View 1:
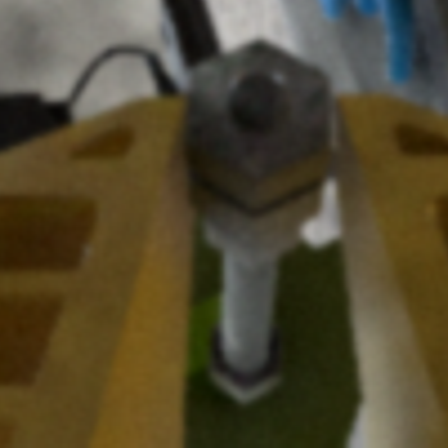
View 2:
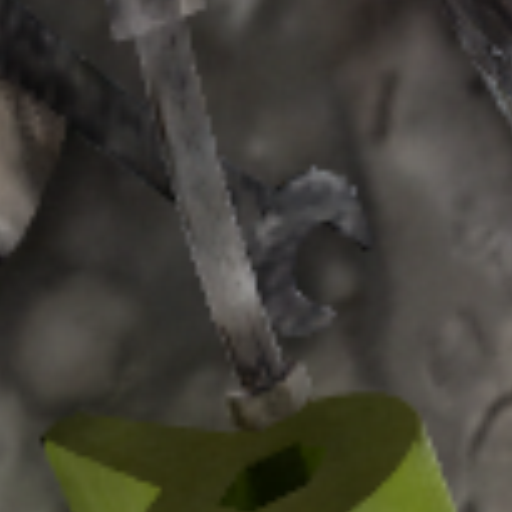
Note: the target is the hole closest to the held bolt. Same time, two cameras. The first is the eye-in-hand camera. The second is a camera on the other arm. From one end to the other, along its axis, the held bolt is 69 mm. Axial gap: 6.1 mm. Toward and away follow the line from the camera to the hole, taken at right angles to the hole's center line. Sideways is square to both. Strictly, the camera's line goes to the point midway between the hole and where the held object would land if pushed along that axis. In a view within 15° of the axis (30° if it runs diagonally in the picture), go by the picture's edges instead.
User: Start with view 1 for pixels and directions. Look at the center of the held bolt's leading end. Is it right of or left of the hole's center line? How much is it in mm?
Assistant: right, 3.1 mm

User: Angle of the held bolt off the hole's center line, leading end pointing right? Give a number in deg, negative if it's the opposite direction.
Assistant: 0

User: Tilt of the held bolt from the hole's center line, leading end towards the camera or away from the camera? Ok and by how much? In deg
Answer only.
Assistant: towards, 1°

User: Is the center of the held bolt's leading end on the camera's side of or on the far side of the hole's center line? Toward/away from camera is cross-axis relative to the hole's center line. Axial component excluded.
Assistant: camera's side

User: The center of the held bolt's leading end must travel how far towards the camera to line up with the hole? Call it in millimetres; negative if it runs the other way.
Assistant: -3.2
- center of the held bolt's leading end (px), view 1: (245, 358)
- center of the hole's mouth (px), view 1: (224, 347)
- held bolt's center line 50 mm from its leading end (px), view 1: (253, 190)
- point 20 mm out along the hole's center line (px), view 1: (224, 296)
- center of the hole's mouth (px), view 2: (272, 476)
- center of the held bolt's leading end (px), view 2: (274, 408)
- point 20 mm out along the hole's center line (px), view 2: (212, 313)
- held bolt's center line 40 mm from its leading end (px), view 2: (168, 66)
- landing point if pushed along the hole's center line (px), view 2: (292, 456)
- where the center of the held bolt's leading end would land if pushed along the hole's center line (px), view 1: (244, 372)

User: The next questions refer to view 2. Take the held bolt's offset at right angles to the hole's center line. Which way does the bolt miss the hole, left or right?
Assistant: right

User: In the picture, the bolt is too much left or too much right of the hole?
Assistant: Too much right
